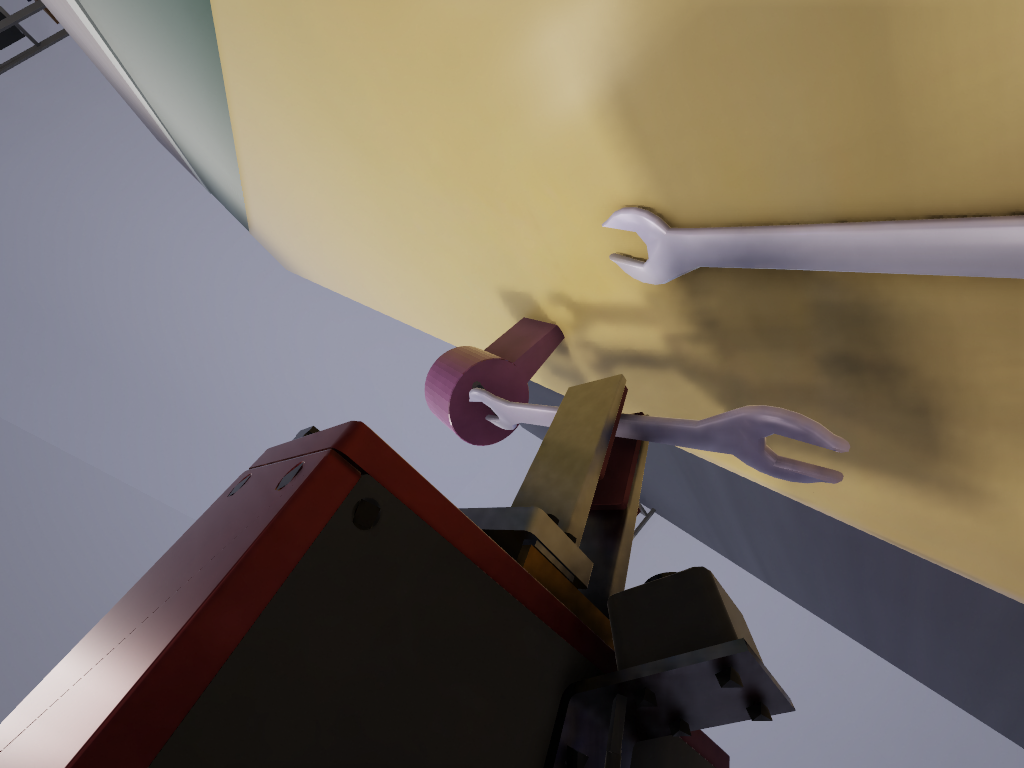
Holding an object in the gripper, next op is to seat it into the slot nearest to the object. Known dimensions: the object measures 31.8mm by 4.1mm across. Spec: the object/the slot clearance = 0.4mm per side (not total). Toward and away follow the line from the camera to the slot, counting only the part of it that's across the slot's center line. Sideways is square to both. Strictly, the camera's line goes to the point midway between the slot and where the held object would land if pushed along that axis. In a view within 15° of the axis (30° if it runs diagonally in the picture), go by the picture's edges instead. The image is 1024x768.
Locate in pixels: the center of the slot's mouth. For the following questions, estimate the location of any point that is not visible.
(491, 403)
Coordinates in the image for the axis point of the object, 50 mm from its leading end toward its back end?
(530, 414)
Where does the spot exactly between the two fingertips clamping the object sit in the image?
(609, 405)
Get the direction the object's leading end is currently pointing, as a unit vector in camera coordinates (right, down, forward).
[-0.57, -0.02, 0.82]
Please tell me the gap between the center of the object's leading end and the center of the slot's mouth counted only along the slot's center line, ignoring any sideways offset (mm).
15.4 mm
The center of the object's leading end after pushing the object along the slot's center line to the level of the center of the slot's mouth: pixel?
(466, 400)
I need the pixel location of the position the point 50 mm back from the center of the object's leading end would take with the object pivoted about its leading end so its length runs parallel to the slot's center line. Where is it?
(525, 439)
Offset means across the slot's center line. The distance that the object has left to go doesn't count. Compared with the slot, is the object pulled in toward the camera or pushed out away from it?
Pulled in
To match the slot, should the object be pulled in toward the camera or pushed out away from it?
Pushed out
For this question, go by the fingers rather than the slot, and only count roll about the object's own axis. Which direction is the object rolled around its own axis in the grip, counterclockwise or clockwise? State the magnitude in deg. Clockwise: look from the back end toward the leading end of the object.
clockwise, 0.1 deg
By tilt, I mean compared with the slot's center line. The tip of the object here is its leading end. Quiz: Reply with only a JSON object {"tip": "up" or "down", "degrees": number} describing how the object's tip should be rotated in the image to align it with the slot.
{"tip": "up", "degrees": 13.2}
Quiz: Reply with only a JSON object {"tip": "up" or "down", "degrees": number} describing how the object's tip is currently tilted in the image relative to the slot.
{"tip": "down", "degrees": 13.2}
